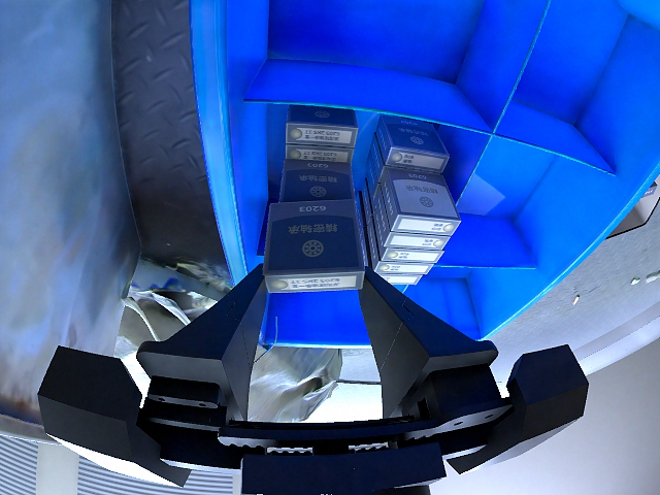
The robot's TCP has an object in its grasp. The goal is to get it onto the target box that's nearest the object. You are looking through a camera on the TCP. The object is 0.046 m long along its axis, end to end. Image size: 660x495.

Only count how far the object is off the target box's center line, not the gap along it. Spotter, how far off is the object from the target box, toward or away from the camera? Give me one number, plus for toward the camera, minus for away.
-2.0 mm

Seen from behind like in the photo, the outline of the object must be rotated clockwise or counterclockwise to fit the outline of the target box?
clockwise

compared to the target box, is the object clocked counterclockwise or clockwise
counterclockwise

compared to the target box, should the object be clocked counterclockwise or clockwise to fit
clockwise

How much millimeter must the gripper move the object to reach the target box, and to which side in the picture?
4.3 mm to the right

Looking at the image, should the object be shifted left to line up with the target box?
No

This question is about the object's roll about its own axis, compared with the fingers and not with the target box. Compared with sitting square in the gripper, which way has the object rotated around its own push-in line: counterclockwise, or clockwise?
It has rotated counterclockwise, by 7.5 degrees.
